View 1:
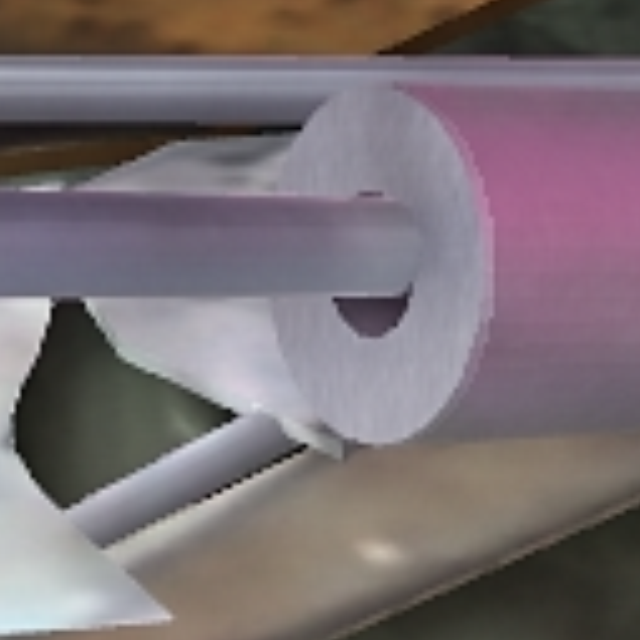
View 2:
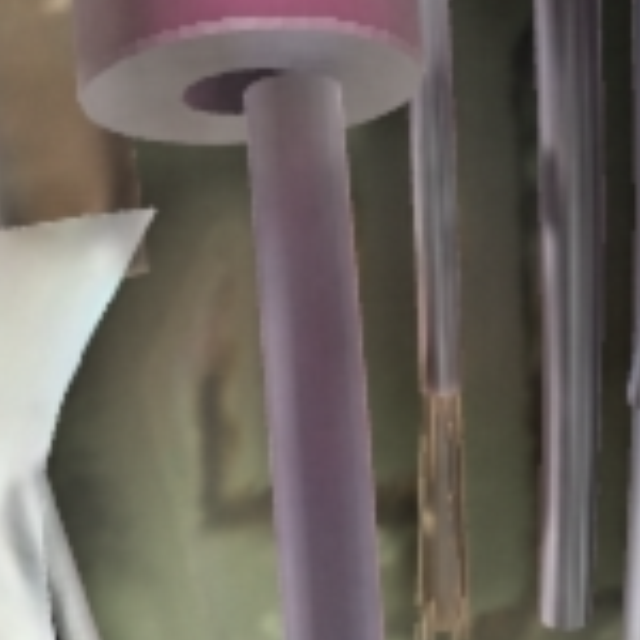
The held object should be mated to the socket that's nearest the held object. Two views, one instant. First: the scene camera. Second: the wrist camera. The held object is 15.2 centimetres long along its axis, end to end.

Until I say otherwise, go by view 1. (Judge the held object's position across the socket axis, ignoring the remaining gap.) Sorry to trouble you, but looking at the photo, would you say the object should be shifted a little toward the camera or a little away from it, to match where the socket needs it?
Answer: away
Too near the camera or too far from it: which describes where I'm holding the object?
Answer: Too near the camera.
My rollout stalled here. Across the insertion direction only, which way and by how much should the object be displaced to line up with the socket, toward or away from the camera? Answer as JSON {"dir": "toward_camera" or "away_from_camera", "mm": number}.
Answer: {"dir": "away_from_camera", "mm": 2.8}
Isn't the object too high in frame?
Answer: Yes
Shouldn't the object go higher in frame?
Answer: No
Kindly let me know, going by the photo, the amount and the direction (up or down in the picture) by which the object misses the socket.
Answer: Up, 0.9 mm
